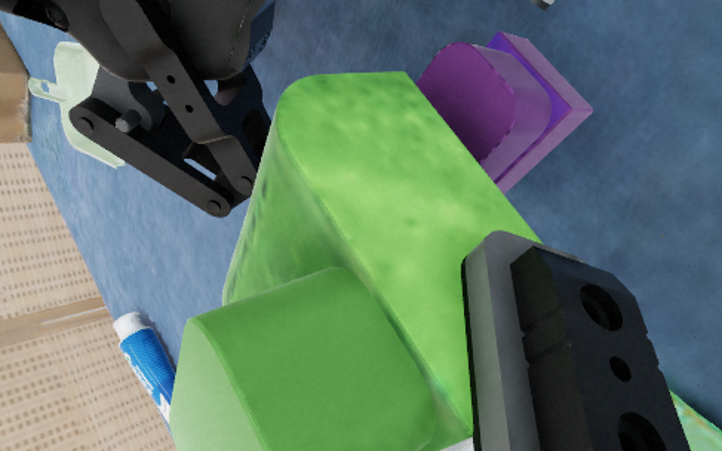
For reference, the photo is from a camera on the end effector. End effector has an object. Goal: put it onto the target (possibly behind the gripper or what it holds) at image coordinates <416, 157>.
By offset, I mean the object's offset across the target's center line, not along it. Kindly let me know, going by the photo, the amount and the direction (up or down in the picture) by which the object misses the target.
Down, 27.7 mm
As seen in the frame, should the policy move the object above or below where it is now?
Above
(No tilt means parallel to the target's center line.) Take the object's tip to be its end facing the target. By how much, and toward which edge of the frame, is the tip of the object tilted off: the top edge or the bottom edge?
3° toward the top edge
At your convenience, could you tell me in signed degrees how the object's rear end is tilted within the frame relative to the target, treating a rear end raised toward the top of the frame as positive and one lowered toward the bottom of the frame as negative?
-3°
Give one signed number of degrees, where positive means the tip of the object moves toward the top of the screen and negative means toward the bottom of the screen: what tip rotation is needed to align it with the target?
-3
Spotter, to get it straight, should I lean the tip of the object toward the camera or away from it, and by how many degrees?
Away from the camera, 8°
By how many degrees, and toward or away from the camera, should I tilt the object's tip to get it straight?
8 degrees, away from the camera.
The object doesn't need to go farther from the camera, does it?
Yes, it does.
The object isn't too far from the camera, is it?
No, it isn't.
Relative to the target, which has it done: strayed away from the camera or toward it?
toward
